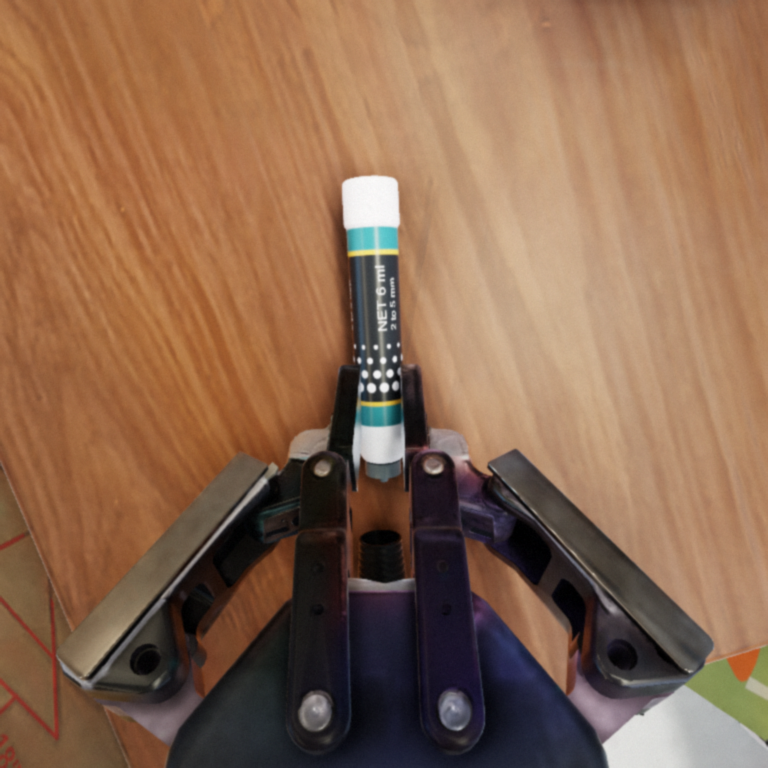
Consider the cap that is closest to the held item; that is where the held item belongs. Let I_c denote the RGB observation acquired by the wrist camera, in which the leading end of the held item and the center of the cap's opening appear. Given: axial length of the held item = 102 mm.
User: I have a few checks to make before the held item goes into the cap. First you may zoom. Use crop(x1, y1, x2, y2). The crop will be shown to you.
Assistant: crop(230, 340, 500, 610)
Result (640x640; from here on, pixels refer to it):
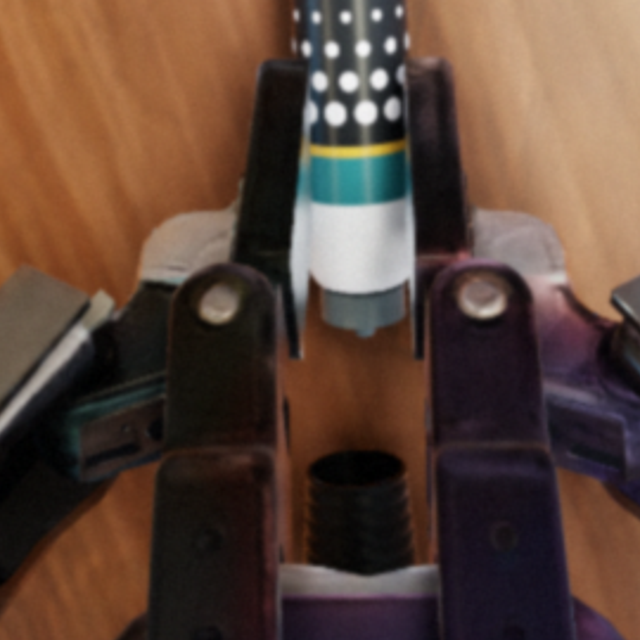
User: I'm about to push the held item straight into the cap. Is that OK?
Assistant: Not yet. Swing the held item's rear end 5.6° away from the camera, pivoting on its leading end. Move the held item 2 mm left and 1 mm towards the camera. Then push it straight in.
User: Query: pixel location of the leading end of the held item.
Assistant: (365,337)
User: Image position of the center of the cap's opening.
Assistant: (355,467)
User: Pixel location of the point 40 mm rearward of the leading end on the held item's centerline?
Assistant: (352,76)
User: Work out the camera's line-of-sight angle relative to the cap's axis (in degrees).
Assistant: 68.2°
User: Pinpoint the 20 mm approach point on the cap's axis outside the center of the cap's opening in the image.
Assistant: (349,339)
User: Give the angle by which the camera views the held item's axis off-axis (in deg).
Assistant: 68.4°
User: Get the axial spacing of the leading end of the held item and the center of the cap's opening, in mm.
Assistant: 20 mm
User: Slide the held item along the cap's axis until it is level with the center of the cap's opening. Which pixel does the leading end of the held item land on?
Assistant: (371,464)
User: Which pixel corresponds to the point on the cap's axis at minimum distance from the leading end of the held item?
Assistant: (349,339)
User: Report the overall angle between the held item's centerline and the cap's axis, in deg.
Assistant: 5.6°
